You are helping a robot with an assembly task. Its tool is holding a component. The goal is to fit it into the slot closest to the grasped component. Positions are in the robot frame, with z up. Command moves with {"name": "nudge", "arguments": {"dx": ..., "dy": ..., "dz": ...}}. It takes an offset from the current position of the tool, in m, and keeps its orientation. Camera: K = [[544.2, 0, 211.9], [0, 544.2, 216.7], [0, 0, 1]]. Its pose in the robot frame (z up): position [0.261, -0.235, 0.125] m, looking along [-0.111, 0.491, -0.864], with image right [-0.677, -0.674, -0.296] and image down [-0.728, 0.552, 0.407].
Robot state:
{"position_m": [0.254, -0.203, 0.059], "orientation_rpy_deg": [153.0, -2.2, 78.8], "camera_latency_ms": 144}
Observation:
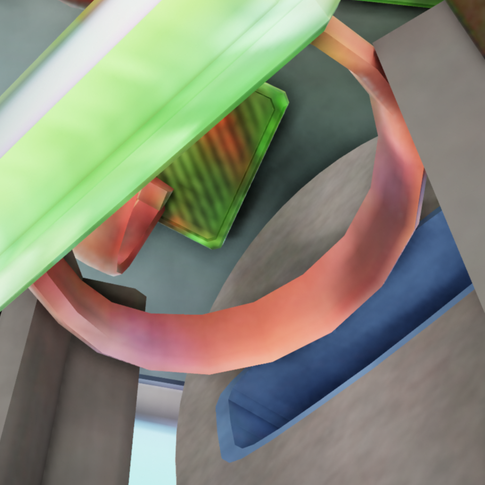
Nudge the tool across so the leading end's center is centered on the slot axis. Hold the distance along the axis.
{"name": "nudge", "arguments": {"dx": 0.000, "dy": 0.000, "dz": -0.001}}
